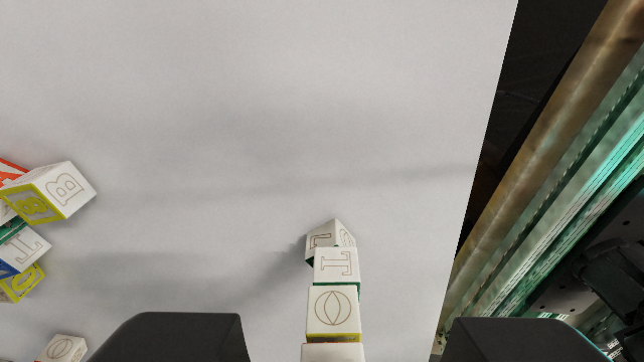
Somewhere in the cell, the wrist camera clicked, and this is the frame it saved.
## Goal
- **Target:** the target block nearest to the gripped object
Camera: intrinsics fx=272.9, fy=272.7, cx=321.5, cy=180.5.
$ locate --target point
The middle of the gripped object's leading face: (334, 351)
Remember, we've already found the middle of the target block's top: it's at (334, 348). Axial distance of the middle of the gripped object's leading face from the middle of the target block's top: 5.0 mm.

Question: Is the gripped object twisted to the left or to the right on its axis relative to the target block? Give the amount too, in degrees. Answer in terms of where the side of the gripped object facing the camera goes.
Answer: 5 degrees left

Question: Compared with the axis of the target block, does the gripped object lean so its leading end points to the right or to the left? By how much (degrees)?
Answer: 1 degree right

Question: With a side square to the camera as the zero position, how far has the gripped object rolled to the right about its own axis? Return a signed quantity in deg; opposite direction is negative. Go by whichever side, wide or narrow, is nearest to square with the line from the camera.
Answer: -6

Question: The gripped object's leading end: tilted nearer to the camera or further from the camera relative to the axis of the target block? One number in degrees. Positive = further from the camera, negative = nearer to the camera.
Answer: -9

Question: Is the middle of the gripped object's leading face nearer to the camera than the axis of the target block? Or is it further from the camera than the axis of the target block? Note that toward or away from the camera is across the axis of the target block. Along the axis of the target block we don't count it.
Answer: Nearer

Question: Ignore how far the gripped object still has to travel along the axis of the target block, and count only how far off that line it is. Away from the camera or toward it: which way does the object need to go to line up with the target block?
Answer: away

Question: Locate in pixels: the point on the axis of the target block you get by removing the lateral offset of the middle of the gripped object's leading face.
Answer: (334, 358)

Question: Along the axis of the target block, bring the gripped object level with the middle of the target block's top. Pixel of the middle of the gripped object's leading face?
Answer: (334, 341)

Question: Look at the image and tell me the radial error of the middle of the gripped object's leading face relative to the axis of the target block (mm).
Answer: 7.4
